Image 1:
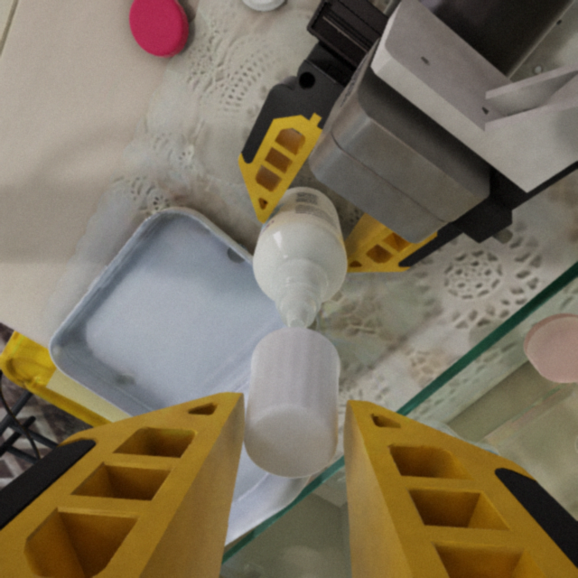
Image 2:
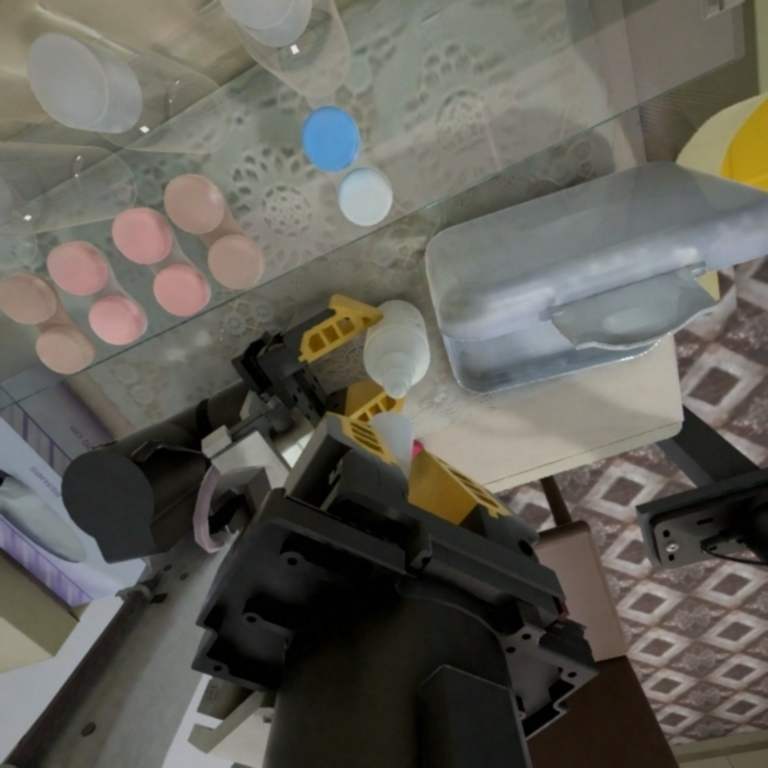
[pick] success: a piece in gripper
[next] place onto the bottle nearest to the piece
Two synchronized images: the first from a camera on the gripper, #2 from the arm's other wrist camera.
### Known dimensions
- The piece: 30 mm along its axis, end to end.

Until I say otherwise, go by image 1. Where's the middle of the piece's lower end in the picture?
(295, 364)

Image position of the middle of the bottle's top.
(297, 324)

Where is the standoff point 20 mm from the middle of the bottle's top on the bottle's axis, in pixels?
(295, 359)

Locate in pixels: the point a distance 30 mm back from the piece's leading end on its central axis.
(289, 445)

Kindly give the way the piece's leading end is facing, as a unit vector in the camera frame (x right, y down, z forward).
[0.06, -0.39, 0.92]

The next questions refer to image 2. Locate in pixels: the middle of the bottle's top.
(396, 394)

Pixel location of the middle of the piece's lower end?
(390, 431)

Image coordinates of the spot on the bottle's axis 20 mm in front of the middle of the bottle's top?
(396, 412)

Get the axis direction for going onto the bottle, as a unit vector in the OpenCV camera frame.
[0.02, -0.46, 0.89]

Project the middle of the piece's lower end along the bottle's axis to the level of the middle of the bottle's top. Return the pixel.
(390, 401)

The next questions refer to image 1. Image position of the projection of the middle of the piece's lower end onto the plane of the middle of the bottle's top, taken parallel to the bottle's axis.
(298, 310)

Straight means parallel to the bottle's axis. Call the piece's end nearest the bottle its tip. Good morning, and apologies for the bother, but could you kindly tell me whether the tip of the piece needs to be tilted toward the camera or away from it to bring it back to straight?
Toward

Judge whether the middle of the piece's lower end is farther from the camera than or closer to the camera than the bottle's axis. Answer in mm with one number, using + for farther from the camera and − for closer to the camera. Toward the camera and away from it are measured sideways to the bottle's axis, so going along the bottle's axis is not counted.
-6

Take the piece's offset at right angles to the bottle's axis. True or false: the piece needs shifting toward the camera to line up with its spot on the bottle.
False

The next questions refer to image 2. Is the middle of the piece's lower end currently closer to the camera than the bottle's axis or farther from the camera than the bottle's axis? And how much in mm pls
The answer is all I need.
farther, 5 mm

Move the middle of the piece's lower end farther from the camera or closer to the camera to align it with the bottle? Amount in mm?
closer, 5 mm
